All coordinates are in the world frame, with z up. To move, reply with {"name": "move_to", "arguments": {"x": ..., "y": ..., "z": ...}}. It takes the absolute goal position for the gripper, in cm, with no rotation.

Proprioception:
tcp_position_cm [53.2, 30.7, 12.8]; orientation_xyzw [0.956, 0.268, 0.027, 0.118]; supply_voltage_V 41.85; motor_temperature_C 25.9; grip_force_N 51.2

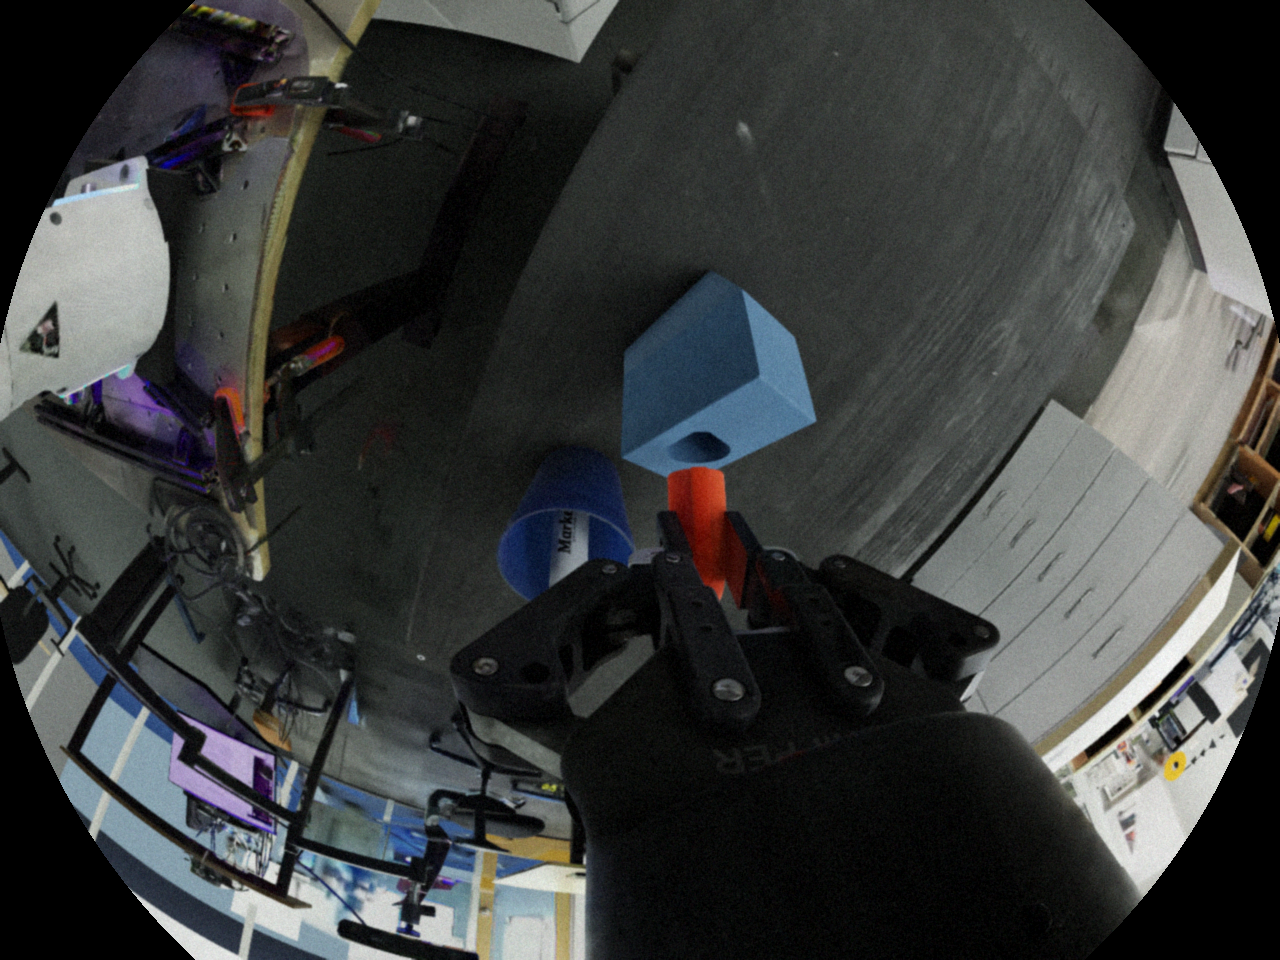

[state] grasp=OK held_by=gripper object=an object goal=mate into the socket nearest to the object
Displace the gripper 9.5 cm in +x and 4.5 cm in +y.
{"name": "move_to", "arguments": {"x": 62.7, "y": 35.2, "z": 12.8}}
